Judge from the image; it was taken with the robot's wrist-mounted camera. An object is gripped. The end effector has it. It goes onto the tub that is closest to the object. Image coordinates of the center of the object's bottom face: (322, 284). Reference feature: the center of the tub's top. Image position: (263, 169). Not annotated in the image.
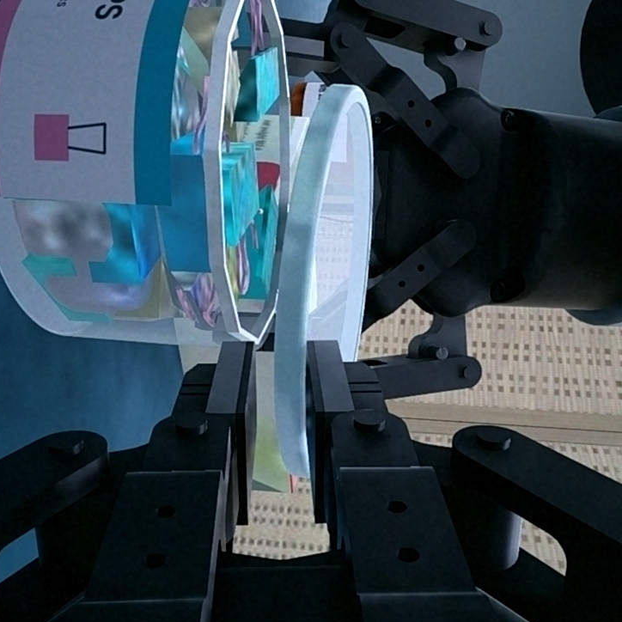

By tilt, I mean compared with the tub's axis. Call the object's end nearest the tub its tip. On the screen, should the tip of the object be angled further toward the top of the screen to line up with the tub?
No

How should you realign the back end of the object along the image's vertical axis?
Tilt it up

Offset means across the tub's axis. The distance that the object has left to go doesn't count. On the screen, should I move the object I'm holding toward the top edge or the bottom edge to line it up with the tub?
top

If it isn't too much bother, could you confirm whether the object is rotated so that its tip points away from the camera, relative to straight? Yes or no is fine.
Yes

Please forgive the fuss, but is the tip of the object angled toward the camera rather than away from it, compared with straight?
No

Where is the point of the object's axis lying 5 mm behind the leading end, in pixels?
(340, 286)

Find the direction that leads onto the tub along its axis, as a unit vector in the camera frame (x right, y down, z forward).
[-0.99, -0.05, 0.14]

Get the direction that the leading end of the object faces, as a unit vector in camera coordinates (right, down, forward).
[-0.98, -0.11, 0.19]

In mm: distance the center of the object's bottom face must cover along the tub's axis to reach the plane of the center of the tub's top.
17 mm

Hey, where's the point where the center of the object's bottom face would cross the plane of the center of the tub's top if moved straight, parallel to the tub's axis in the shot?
(258, 281)

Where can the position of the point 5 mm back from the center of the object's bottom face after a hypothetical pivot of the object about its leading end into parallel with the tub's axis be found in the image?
(341, 284)
